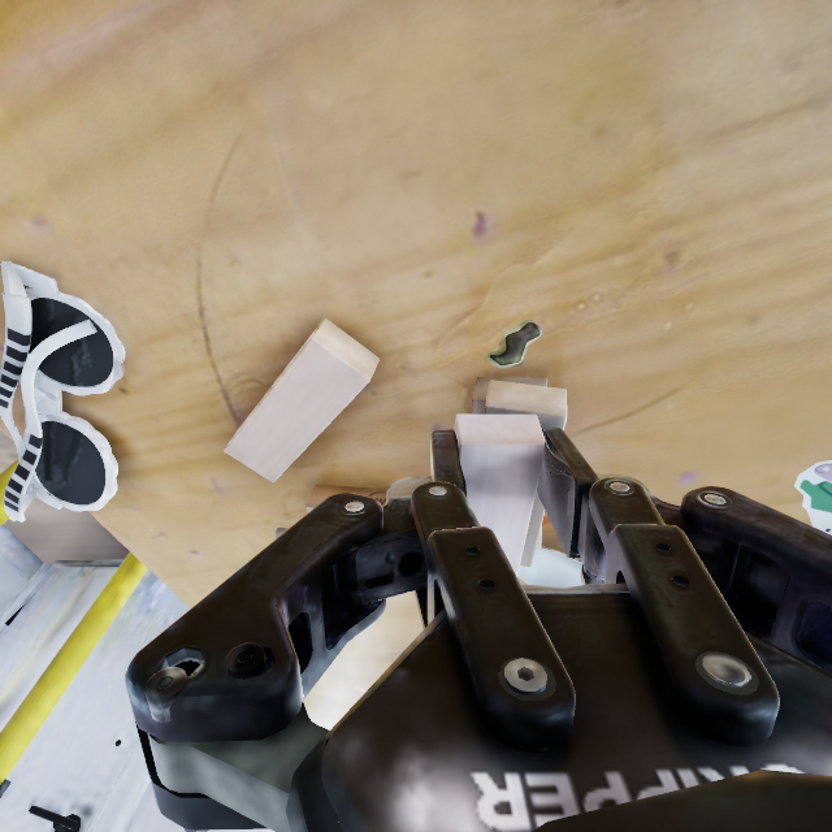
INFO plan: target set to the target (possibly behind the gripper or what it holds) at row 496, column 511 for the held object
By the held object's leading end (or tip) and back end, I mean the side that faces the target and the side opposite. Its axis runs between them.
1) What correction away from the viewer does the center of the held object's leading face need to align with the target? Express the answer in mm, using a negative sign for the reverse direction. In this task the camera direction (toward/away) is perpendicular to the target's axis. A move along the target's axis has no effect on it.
+0.5
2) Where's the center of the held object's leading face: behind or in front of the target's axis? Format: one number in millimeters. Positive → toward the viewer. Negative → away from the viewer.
+0.5
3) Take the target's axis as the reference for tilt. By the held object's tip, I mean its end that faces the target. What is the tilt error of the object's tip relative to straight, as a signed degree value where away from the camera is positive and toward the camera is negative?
+2°
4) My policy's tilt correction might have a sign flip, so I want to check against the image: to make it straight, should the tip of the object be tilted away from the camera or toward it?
The tip should be tilted toward the camera.
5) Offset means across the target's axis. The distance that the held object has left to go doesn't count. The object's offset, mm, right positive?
-8.9 mm
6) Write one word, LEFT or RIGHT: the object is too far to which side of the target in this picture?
LEFT
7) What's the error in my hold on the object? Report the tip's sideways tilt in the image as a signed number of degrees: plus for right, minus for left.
-13°
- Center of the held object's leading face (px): (483, 501)
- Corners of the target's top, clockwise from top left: (484, 405), (568, 416), (532, 569), (467, 558)
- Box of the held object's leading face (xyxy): [441, 413, 537, 571]
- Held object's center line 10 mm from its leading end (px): (487, 524)
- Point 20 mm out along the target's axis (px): (506, 543)
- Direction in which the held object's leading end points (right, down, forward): [-0.03, -0.61, 0.79]
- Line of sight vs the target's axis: 47 deg
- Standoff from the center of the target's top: 4.4 mm
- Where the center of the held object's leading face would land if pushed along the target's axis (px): (485, 492)
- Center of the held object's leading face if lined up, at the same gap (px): (510, 506)
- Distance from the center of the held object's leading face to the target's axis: 9.0 mm
